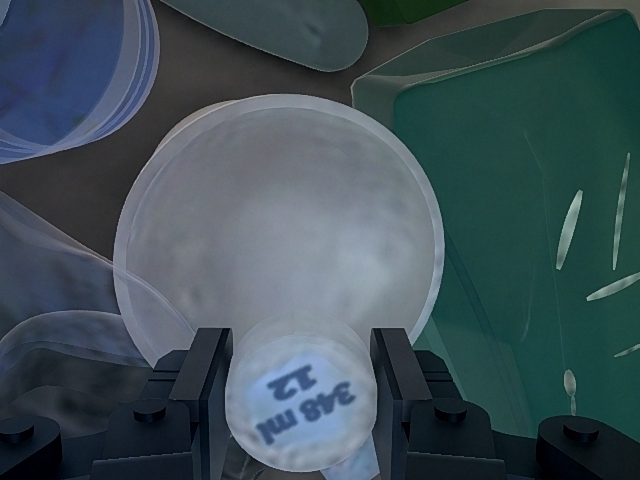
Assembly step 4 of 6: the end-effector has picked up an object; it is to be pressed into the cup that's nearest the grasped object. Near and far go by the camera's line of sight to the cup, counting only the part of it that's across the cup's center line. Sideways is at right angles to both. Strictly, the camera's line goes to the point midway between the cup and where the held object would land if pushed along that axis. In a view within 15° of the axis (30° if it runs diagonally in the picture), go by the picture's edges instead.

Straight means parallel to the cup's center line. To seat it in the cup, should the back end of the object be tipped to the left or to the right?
right

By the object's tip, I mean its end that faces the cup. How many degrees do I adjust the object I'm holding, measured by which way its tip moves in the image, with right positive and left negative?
-10.6°

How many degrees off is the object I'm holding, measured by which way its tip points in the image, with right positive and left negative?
10.6°

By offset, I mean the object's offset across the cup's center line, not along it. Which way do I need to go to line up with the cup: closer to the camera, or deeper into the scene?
Closer to the camera.
